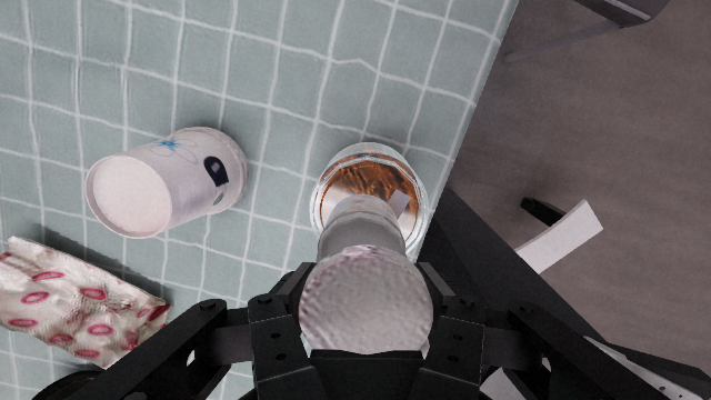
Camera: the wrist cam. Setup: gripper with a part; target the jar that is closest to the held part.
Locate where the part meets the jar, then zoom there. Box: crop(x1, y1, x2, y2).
crop(230, 150, 480, 400)
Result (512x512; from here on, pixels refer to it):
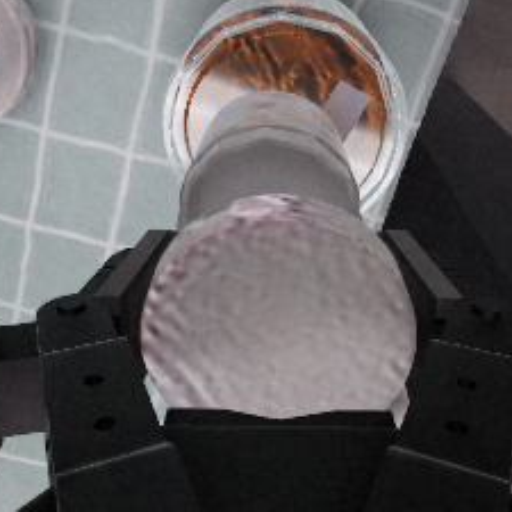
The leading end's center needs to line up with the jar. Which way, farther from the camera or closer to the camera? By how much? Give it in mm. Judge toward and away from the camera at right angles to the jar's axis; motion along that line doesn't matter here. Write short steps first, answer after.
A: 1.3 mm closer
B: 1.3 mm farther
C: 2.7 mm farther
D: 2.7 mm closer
Leading end at x=277, y=310, jar at x=268, y=225
Gap along the axis ≈ 32.0 mm
Pushed straight on, it lands at x=277, y=234
Its miss has a component of 9.3 px farther from the camera
Scale that way ≈ 3.41 px/mm
Offset = 9.3 / 3.41 = 2.7 mm
So: D
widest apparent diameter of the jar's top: 184 px
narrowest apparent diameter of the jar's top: 164 px
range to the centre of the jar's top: 16.4 cm
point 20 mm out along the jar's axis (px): x=267, y=267
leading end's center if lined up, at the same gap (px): x=266, y=299
